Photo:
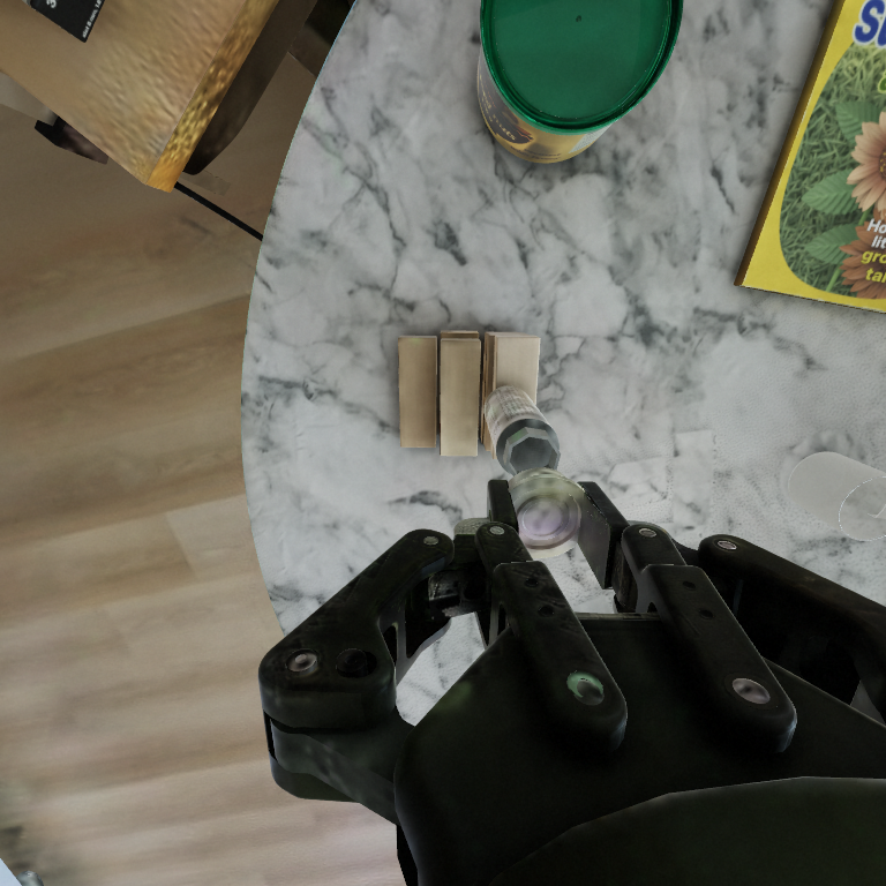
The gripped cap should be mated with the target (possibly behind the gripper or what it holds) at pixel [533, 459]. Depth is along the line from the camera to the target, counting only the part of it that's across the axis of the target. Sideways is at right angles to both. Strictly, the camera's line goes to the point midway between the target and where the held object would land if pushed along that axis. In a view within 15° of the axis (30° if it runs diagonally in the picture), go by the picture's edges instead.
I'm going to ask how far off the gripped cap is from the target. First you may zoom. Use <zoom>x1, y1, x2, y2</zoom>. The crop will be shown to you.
<zoom>410, 360, 600, 550</zoom>
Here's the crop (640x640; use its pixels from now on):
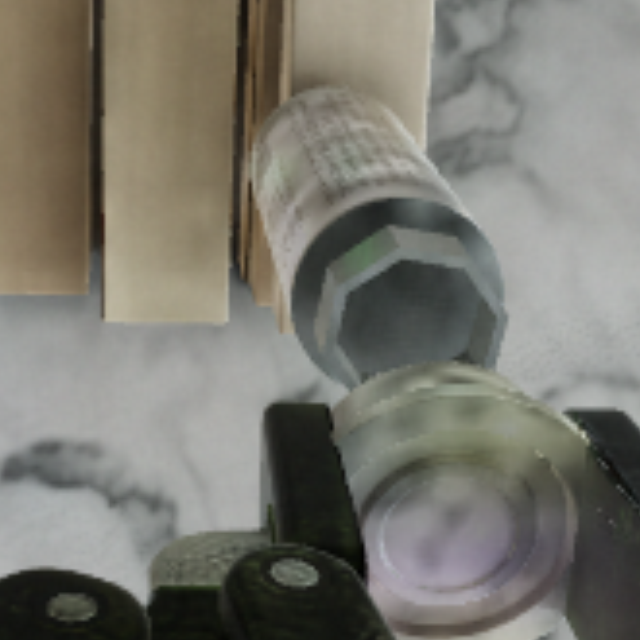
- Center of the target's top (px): [415, 335]
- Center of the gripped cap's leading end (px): [428, 469]
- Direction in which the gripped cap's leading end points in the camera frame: [0.01, -0.45, 0.89]
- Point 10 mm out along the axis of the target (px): [430, 365]
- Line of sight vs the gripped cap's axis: 35 degrees
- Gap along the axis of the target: 2.35 cm
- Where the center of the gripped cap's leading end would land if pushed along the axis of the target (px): [394, 389]
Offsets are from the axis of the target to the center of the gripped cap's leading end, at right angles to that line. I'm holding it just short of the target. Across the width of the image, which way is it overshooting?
To the left.
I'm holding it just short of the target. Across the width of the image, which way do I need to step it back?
To the right.
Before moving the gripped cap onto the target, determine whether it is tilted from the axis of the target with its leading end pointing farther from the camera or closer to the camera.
Closer
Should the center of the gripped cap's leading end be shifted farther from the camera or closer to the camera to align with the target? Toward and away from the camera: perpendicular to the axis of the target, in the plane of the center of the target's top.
Closer
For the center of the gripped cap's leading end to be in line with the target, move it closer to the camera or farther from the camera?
Closer
